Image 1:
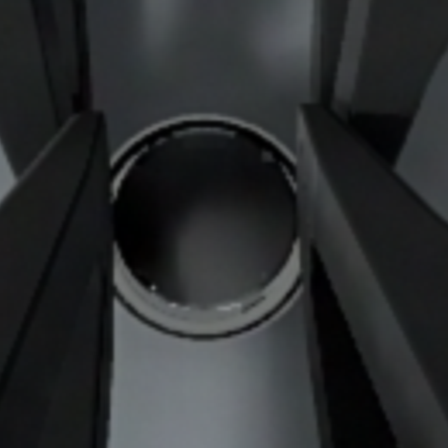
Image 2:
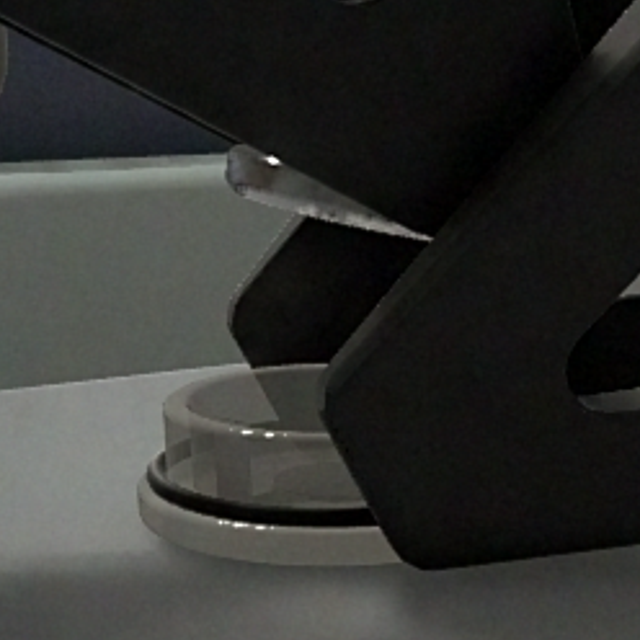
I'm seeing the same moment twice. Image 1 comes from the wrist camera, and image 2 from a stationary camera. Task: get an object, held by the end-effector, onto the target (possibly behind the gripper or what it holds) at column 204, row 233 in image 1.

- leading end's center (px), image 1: [205, 221]
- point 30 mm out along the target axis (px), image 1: [208, 256]
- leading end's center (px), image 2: [364, 218]
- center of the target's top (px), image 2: [338, 395]
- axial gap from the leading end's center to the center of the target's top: 13 mm
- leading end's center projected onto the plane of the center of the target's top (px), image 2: [368, 393]
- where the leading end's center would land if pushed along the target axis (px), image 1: [204, 214]
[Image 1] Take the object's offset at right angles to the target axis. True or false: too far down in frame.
False
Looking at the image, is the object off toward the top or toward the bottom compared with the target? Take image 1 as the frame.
It's off toward the top of the image.
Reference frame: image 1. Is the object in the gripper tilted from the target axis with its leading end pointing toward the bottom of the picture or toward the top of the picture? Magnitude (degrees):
down, 11.9 deg
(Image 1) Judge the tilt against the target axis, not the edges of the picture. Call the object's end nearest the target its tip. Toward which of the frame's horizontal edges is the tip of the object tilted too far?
Toward the bottom edge
